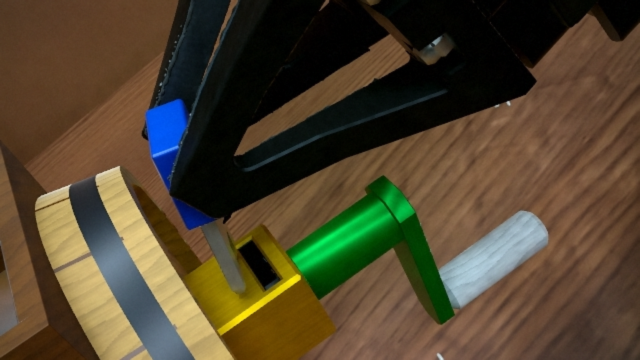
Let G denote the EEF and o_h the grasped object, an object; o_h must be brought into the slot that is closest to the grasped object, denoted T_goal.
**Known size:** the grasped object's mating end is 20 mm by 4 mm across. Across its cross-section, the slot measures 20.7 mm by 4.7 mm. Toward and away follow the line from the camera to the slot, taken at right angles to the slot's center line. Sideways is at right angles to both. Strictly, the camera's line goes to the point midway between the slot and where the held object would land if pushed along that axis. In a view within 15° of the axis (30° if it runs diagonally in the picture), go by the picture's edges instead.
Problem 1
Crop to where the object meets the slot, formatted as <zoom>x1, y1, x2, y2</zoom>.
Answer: <zoom>90, 80, 370, 360</zoom>
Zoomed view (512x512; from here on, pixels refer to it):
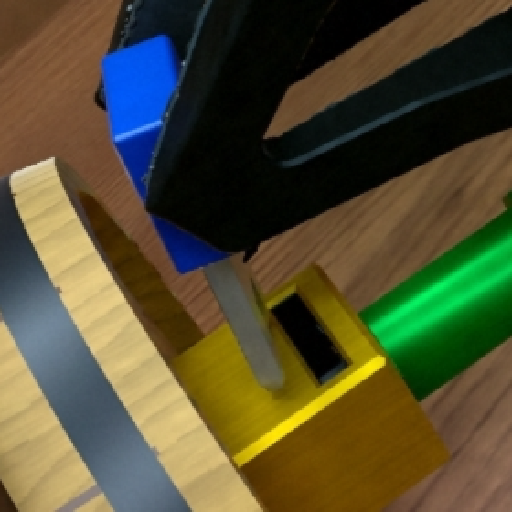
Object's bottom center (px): (267, 350)
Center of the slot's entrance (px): (306, 333)
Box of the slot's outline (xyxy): [265, 286, 349, 384]
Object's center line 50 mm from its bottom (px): (142, 87)
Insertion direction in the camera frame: [0.36, 0.68, 0.63]
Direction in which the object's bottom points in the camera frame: [0.25, 0.75, 0.61]
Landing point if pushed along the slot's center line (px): (272, 357)
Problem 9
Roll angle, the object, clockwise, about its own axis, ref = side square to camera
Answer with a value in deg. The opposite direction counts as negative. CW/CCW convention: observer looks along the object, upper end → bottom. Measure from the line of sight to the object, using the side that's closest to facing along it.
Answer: +8
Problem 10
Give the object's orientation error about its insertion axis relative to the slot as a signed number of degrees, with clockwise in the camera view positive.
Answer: 12°
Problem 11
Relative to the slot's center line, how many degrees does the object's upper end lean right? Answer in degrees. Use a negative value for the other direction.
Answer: +8
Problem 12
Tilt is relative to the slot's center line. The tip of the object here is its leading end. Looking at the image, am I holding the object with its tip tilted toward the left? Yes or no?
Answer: Yes
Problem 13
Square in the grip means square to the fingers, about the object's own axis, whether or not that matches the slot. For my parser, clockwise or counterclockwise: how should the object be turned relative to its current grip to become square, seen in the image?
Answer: counterclockwise
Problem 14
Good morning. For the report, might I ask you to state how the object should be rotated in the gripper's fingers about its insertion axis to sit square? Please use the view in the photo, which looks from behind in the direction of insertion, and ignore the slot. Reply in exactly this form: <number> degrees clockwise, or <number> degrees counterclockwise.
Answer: 9 degrees counterclockwise
